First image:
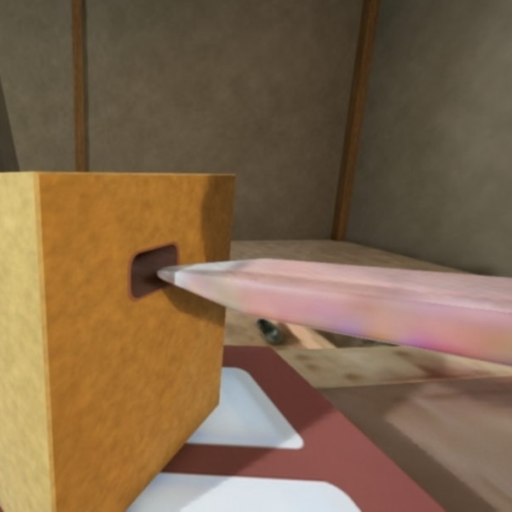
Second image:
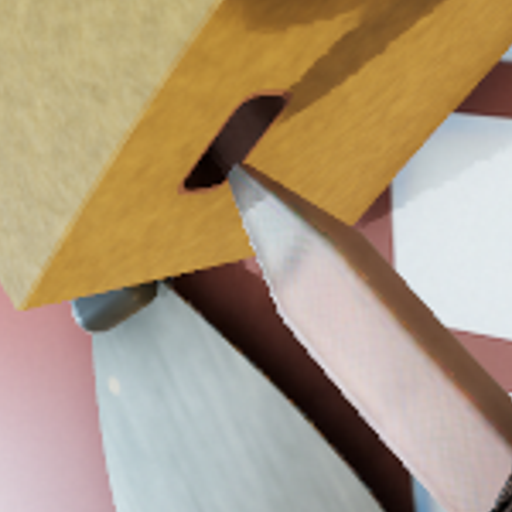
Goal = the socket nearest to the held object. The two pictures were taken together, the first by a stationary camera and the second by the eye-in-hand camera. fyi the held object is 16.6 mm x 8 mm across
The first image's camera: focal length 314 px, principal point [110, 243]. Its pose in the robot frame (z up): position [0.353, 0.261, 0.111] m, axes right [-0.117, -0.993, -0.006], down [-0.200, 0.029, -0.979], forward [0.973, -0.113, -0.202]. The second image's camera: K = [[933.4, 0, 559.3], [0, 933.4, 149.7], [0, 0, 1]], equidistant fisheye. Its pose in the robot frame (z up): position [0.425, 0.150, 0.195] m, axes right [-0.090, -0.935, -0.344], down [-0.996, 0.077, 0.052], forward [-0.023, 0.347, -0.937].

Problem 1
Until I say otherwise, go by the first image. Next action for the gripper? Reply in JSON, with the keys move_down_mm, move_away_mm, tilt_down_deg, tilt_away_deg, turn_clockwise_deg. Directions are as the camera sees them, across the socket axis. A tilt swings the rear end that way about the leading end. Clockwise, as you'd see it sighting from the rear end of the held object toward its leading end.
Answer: {"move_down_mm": -0.3, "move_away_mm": 2.3, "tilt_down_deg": 5, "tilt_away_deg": -2, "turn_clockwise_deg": 2}
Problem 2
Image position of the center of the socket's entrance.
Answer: [155, 269]
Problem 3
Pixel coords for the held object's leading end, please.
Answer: [159, 272]
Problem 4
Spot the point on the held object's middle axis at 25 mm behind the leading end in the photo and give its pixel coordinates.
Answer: [273, 287]
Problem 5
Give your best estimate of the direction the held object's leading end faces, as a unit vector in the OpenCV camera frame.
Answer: [-0.77, -0.06, 0.64]
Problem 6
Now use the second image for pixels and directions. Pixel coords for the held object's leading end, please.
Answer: [234, 168]
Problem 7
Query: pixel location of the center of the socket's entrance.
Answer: [234, 143]
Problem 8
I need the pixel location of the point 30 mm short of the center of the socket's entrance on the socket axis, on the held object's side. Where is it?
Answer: [357, 300]
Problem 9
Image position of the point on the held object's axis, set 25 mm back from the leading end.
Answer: [335, 292]
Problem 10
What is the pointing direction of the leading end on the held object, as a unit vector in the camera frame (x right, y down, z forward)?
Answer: [-0.68, -0.67, 0.29]
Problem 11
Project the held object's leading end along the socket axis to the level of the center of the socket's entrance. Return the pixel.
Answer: [224, 154]
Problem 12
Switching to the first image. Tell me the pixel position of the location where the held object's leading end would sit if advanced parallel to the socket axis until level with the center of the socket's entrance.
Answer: [150, 269]
